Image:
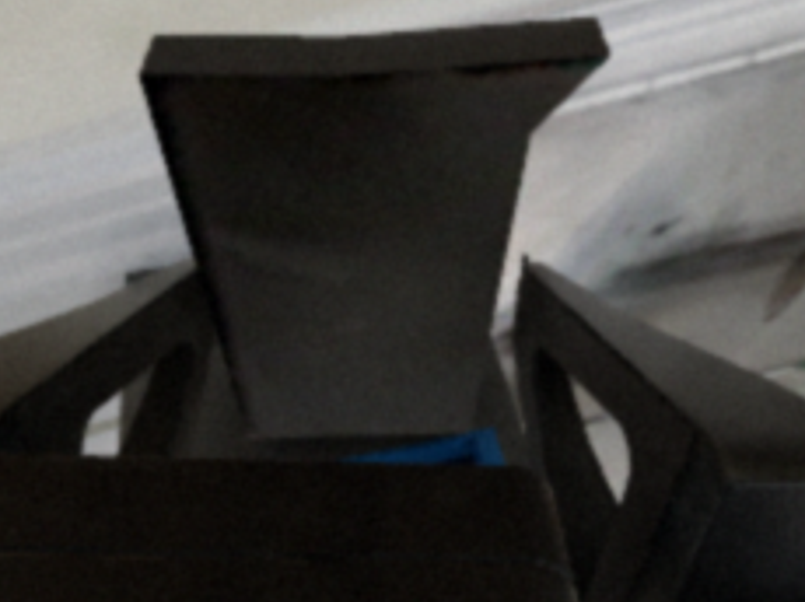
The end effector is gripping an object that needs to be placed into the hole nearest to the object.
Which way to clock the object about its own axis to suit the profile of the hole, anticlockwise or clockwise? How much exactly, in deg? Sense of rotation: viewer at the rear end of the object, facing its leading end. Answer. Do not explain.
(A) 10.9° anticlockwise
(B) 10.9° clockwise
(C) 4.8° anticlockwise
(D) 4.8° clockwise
A

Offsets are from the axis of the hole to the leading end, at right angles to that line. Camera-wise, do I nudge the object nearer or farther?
nearer

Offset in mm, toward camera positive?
-15 mm

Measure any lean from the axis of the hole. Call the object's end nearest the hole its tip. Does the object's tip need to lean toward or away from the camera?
It needs to lean away from the camera.

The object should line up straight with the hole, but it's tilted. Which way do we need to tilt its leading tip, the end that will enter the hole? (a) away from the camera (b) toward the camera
a

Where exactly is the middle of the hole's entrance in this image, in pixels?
(365, 490)

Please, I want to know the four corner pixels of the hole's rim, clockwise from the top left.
(239, 486), (476, 435), (493, 495), (243, 551)

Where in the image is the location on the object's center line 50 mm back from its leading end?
(340, 281)

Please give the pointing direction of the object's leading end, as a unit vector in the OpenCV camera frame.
[0.03, 0.67, 0.74]

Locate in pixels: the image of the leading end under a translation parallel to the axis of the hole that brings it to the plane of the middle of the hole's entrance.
(361, 430)

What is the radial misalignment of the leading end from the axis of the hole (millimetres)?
15 mm
